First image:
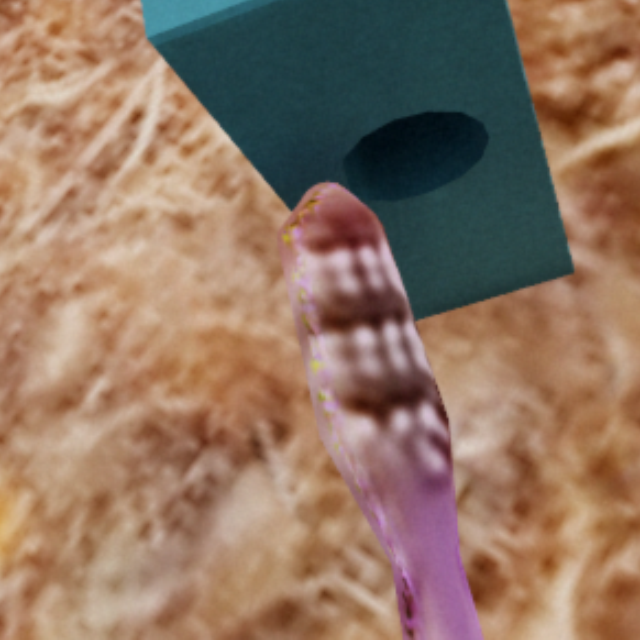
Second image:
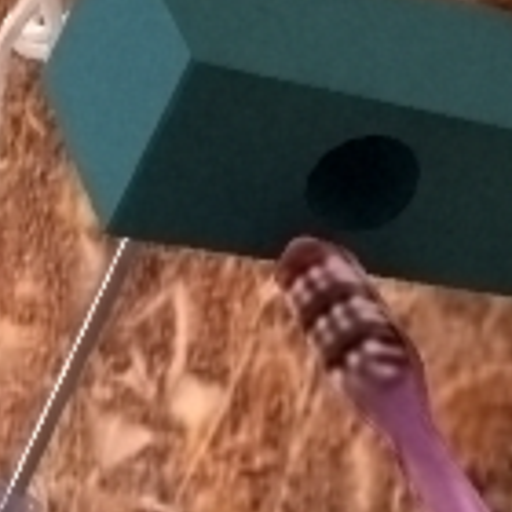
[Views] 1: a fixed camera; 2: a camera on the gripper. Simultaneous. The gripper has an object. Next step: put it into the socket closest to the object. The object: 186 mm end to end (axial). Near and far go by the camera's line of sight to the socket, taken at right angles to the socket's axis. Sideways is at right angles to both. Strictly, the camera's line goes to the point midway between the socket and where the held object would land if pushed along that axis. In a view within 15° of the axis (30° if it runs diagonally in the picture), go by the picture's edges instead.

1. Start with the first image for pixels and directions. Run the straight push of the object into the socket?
No. Move the object 11 mm right and 5 mm to the far side. Then guide it straight in.
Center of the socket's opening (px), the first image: (411, 159)
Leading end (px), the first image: (321, 198)
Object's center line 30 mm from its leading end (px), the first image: (386, 465)
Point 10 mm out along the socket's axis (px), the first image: (432, 234)
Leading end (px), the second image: (306, 252)
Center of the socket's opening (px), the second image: (362, 185)
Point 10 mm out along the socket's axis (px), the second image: (387, 228)
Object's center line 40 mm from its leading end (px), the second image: (413, 446)
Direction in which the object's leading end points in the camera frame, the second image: [-0.33, -0.61, 0.72]
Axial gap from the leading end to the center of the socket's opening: 5 mm
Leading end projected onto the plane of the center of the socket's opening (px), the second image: (295, 231)
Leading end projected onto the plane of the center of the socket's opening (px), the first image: (313, 162)
